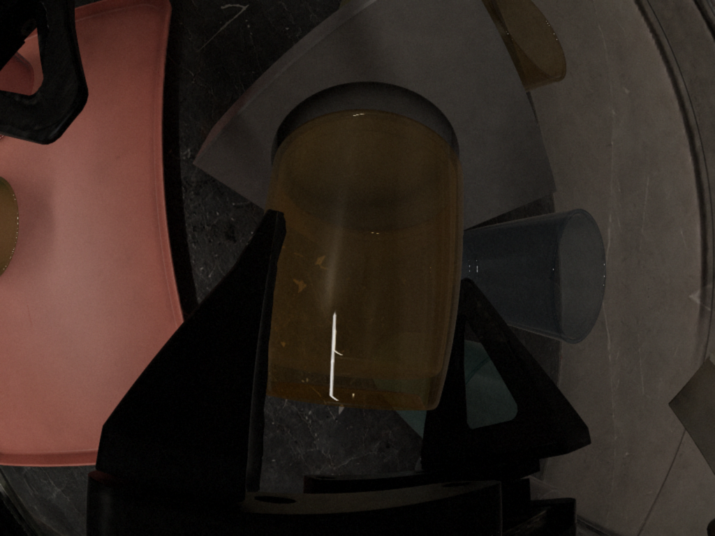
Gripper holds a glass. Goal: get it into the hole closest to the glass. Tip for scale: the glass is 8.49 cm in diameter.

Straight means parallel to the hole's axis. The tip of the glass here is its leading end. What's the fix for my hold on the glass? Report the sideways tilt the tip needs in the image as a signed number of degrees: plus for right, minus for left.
-6°
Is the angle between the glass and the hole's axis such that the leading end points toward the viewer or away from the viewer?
Toward
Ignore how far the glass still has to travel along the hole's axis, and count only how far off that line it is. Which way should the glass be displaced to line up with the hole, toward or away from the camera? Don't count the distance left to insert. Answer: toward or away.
toward
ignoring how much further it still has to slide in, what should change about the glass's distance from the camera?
make it closer
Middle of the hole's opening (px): x=365, y=167
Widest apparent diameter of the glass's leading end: 190 px
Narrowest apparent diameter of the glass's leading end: 123 px
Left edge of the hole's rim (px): x=273, y=174
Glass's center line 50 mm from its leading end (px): x=358, y=288
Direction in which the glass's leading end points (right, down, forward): [0.08, -0.91, 0.41]
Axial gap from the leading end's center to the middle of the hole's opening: 6.7 mm
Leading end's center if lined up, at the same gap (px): x=366, y=177
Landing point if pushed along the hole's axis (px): x=366, y=173
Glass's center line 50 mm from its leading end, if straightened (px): x=370, y=281
